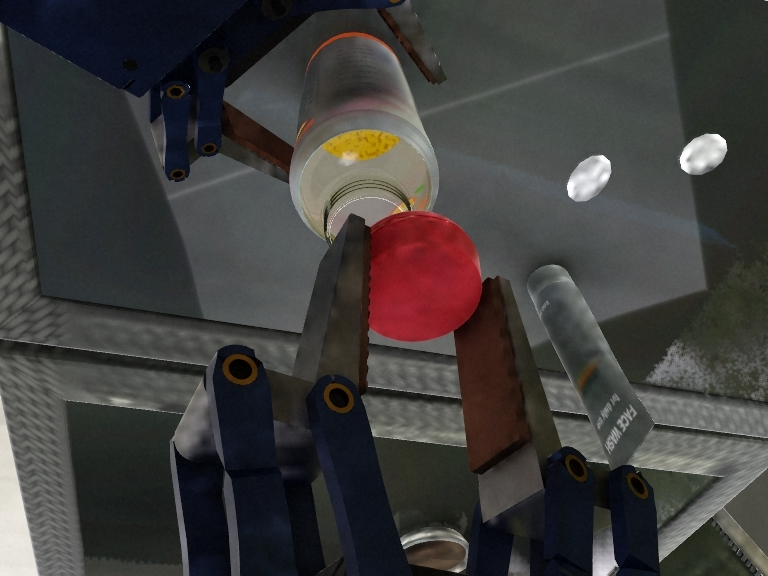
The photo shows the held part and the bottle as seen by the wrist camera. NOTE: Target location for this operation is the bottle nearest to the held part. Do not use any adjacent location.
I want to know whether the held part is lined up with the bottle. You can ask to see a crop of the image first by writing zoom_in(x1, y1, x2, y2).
zoom_in(220, 70, 530, 380)
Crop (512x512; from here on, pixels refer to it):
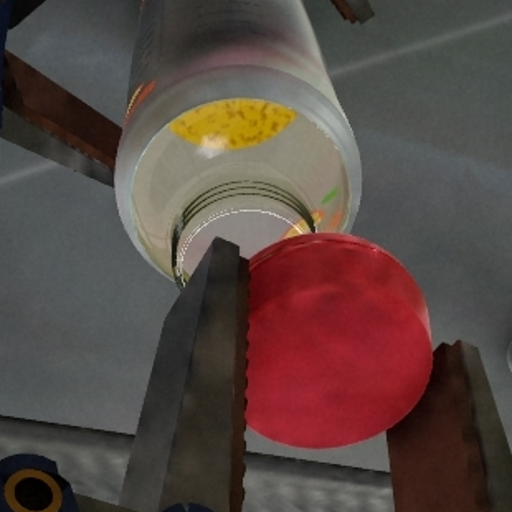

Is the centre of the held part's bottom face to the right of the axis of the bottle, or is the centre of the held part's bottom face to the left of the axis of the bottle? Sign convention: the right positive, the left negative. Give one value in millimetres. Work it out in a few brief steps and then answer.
Leading end at (316, 315), bottle at (247, 270)
Gap along the axis ≈ 20.5 mm
Pushed straight on, it lands at (305, 259)
Its miss has a component of 58.4 px to the right
Scale that way ≈ 4.84 px/mm
Offset = 58.4 / 4.84 = 12.1 mm
So: 12.1

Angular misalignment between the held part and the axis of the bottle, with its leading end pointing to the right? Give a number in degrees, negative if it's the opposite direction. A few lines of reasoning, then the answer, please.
Leading end at (316, 315)
10 mm back along its center line: (322, 347)
If it were straight, that would be at (323, 346)
The difference has a component of 1.1 px to the left
At about 5.6 px/mm, that's 1.1 / 5.6 = 0.2 mm
Its tail end leans asin(0.2 / 10) = 1° that way, so its leading end points to the right
So: 1

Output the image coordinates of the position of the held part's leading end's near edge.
(306, 229)

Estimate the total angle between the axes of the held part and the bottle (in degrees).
2°
